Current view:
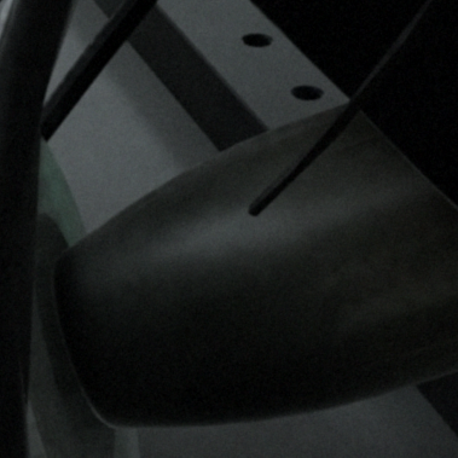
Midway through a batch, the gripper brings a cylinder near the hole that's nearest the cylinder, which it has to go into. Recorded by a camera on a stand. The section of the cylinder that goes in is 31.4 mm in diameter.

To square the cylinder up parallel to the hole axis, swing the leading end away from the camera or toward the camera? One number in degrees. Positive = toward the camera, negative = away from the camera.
0

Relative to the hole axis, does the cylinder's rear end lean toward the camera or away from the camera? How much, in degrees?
0 degrees

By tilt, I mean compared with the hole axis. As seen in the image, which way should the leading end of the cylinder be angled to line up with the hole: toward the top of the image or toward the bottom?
top

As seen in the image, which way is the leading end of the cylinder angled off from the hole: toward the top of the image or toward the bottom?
bottom

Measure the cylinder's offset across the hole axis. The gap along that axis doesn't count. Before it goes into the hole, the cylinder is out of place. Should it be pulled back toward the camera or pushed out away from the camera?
Pushed out

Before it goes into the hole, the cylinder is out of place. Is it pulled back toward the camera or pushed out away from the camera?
Pulled back
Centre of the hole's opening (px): [74, 341]
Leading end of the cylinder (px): [79, 343]
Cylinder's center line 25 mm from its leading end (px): [251, 286]
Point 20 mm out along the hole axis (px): [212, 306]
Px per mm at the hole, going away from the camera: 1.5
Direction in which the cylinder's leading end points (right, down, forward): [-0.94, 0.32, 0.11]
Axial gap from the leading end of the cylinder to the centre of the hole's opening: 1 mm
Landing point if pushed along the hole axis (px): [71, 346]
